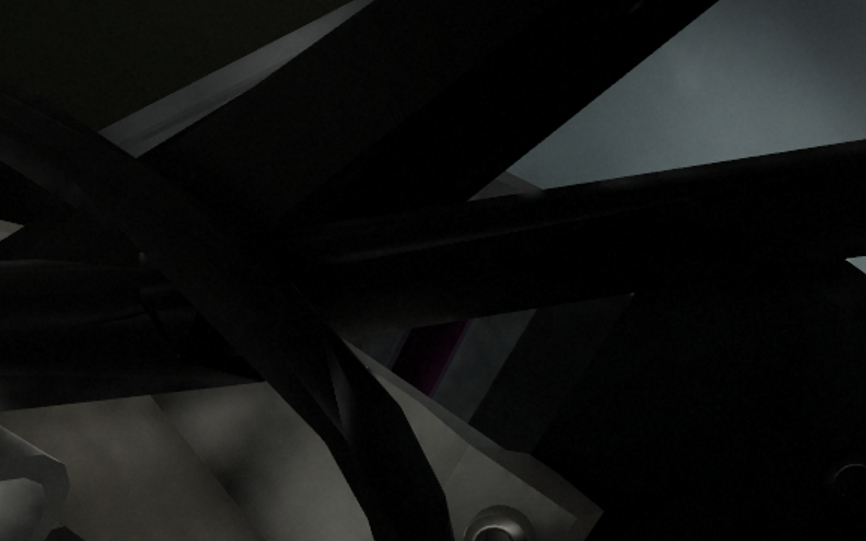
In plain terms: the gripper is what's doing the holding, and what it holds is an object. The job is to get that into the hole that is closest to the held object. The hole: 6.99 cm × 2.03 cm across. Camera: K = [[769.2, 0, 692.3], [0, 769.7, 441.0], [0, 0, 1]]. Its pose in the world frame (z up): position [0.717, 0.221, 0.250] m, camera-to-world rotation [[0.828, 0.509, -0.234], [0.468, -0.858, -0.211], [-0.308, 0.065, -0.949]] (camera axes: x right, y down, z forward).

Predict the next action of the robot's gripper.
Swing the object's tail end 4° toward the viewer, pivoting on its leading end. Shift the object 15.0 mm toward the bottom of the picture and 21.1 mm away from the viewer. Then push it straight in.
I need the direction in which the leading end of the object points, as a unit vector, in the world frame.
[-0.99, 0.09, 0.06]
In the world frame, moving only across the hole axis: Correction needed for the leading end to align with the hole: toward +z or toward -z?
-z
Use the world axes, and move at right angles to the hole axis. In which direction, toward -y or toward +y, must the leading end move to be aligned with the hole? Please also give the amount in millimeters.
-y, 21.5 mm
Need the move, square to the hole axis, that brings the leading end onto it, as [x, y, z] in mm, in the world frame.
[-1.2, -21.5, -14.4]
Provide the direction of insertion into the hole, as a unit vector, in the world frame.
[-1.00, 0.06, 0.00]
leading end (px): (503, 385)
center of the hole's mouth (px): (407, 390)
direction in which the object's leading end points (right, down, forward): [-0.80, -0.58, 0.15]
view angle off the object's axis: 68°
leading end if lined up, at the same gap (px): (495, 456)
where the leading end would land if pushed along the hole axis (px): (406, 314)
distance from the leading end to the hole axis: 25.9 mm
